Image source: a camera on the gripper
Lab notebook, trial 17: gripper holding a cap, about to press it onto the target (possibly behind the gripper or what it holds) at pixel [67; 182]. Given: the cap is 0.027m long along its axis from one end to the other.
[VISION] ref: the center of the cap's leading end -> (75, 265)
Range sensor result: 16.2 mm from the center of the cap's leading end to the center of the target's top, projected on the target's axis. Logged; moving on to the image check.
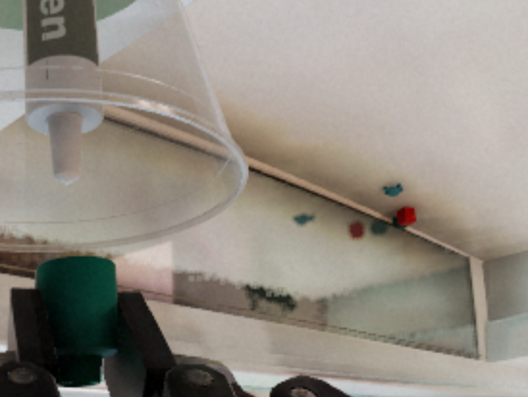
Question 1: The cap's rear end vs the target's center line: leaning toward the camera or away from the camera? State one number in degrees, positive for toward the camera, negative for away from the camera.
+0.9
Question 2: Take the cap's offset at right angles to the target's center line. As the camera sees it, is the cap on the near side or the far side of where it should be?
the far side
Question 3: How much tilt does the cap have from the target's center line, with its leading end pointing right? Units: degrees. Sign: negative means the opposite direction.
+0.1
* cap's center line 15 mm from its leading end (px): (76, 330)
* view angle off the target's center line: 67.9 deg
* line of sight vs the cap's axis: 73.4 deg
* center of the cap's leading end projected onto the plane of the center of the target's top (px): (73, 198)
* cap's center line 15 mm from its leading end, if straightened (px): (76, 330)
